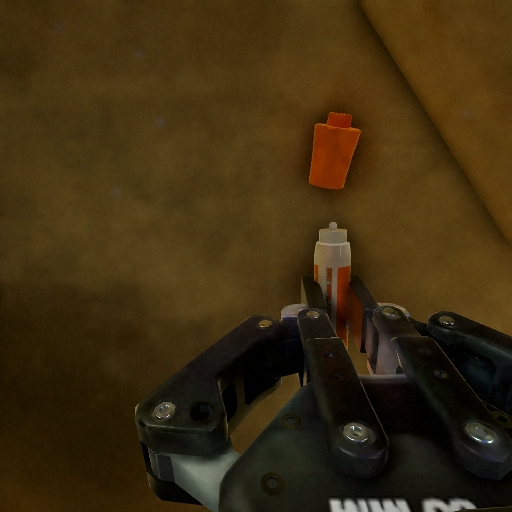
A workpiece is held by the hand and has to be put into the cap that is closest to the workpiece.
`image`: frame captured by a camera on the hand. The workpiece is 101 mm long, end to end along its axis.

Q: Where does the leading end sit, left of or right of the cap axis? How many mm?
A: 6.9 mm right
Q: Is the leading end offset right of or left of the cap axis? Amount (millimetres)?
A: 6.9 mm right
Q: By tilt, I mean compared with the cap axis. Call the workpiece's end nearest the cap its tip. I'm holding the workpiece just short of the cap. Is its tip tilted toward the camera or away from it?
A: Away from the camera.
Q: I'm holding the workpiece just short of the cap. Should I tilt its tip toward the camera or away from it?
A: Toward the camera.
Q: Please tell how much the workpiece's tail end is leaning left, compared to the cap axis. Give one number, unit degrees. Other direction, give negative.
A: -11.3
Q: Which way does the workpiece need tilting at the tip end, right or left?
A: Right
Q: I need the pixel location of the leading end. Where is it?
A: (333, 221)
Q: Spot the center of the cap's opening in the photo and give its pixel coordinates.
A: (325, 184)
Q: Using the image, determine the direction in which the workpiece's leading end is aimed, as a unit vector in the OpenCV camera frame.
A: [-0.03, -0.98, -0.22]
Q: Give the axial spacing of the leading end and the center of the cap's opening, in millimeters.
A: 17.2
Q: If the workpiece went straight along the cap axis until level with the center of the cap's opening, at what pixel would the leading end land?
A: (341, 185)
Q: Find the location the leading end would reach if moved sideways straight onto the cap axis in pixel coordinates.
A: (318, 220)
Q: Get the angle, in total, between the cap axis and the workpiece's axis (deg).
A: 16.4
